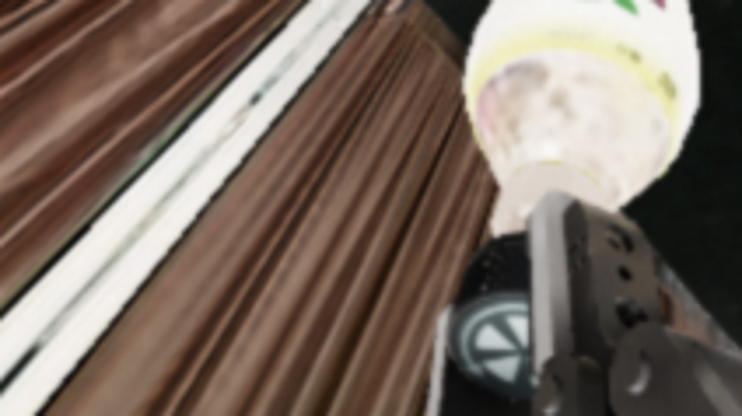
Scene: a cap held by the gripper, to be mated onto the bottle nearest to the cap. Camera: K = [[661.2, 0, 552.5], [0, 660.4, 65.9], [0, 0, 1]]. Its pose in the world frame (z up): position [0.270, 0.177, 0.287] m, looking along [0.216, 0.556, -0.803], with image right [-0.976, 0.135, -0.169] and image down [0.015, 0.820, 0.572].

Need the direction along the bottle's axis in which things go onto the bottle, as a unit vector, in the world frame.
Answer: [0.00, 0.00, -1.00]

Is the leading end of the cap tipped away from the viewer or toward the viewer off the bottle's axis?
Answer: Away

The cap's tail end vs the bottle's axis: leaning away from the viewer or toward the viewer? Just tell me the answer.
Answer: Toward

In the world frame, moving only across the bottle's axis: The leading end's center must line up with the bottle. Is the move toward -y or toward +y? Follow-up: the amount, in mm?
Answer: -y, 2 mm

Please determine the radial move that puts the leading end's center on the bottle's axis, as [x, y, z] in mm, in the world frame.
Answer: [-0.3, -2.5, 0.0]
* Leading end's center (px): (537, 288)
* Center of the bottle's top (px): (546, 242)
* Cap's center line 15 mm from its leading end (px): (525, 347)
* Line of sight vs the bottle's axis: 51 degrees
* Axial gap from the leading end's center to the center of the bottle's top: 11 mm
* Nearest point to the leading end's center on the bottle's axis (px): (537, 281)
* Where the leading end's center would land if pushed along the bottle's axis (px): (546, 249)
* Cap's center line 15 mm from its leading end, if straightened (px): (523, 354)
